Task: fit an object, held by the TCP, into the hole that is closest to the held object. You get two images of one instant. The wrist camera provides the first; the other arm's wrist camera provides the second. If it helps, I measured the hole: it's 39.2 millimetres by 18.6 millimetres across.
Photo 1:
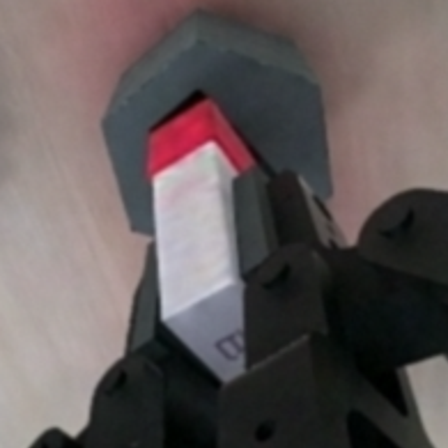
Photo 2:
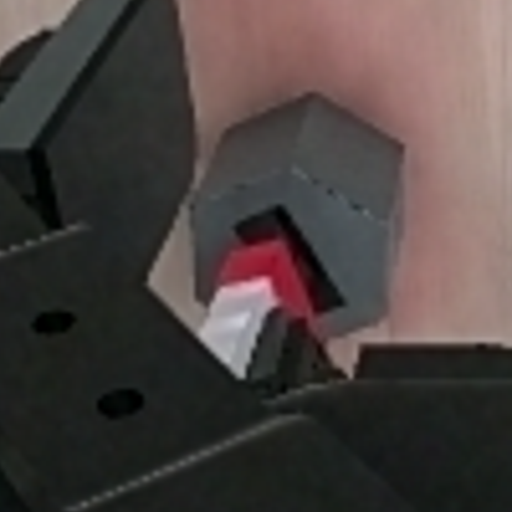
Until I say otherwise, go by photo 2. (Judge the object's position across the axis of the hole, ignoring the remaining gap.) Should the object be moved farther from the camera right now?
No
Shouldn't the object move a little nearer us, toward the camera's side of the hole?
Yes
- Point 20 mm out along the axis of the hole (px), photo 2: (278, 301)
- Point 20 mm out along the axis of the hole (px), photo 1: (223, 193)
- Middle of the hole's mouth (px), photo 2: (289, 265)
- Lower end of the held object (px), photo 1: (221, 173)
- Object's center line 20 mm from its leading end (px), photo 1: (228, 216)
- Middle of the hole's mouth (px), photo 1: (220, 160)
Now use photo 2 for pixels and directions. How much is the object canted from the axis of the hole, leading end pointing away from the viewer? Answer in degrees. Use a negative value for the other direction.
3
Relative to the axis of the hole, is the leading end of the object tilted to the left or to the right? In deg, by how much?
3° right
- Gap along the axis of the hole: 14.7 mm
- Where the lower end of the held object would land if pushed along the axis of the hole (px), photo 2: (288, 273)
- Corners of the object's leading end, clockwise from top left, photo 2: (229, 251), (283, 237), (331, 347), (277, 359)
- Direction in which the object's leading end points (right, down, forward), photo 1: [-0.10, -0.56, 0.82]
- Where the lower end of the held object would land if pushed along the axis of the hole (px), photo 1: (219, 150)
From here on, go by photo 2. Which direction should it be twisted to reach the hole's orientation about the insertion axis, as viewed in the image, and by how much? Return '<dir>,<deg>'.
counterclockwise,8
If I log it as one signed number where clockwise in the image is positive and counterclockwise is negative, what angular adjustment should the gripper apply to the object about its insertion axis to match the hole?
-8°
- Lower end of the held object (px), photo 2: (280, 300)
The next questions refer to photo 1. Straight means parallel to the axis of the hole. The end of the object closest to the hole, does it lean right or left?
It leans left.
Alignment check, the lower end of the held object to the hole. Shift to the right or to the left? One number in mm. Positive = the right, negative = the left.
0.0
